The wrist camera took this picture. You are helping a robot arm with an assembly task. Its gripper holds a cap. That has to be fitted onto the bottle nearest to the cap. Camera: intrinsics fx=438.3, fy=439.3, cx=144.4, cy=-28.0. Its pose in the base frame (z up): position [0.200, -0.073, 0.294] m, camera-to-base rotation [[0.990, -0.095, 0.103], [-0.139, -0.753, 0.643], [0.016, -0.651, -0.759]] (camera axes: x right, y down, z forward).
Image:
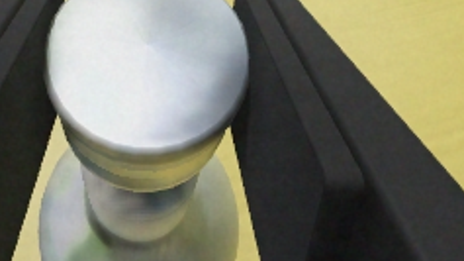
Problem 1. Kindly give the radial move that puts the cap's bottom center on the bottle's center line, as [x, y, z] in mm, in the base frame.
[-0.3, 0.2, 0.0]

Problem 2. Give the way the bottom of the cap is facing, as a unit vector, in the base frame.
[0.00, 0.07, -1.00]

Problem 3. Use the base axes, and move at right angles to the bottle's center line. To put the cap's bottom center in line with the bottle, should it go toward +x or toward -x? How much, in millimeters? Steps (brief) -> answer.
Move to the right ≈ -0.4 mm, along [0.99, -0.16, 0.00]
Move away from the viewer ≈ 0.1 mm, along [0.16, 0.99, 0.00]
x: -0.4 × 0.99 + 0.1 × 0.16 = -0.4 mm
Answer: -x, 0.4 mm

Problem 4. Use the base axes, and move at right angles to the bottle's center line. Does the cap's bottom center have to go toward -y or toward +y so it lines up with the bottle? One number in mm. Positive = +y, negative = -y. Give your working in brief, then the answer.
Move to the right ≈ -0.4 mm, along [0.99, -0.16, 0.00]
Move away from the viewer ≈ 0.1 mm, along [0.16, 0.99, 0.00]
y: -0.4 × -0.16 + 0.1 × 0.99 = 0.2 mm
Answer: 0.2
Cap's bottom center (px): (144, 103)
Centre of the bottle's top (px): (140, 152)
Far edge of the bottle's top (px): (142, 95)
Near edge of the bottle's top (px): (138, 221)
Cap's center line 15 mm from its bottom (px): (146, 67)
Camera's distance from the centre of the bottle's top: 10.6 cm
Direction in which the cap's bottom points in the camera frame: [-0.02, 0.60, 0.80]
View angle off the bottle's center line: 18°
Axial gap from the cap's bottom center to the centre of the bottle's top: 26.0 mm
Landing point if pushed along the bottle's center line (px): (142, 153)
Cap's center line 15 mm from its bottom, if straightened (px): (145, 61)
